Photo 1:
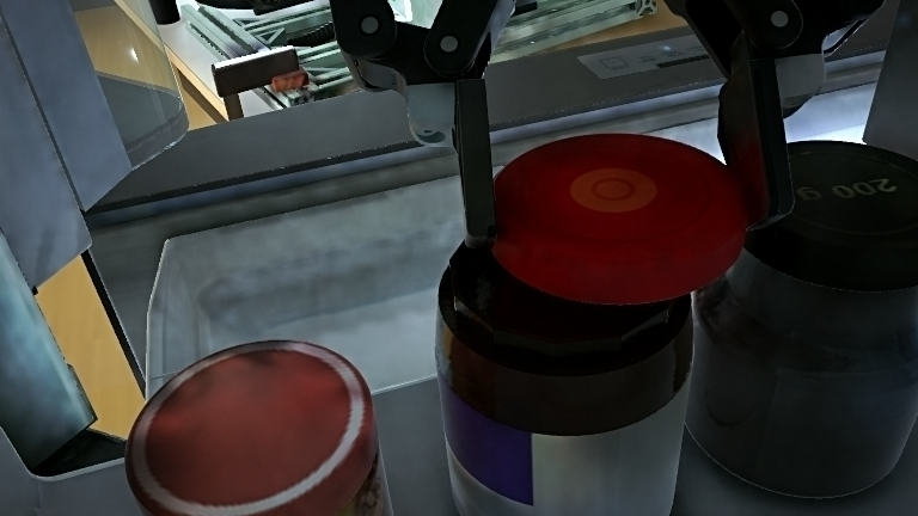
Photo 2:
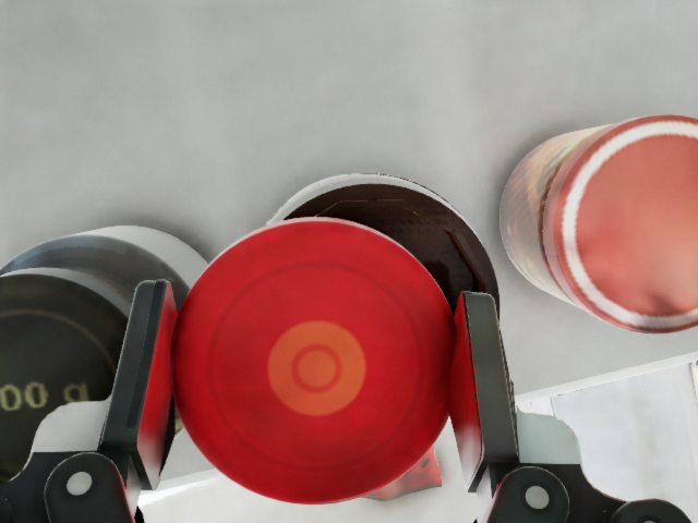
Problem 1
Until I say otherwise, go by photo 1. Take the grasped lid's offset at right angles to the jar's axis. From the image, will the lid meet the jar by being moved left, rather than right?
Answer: Yes
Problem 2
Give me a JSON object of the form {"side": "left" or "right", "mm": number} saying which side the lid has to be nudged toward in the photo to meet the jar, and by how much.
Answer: {"side": "left", "mm": 12.1}
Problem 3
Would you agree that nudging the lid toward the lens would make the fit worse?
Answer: No
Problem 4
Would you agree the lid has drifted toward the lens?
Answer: No
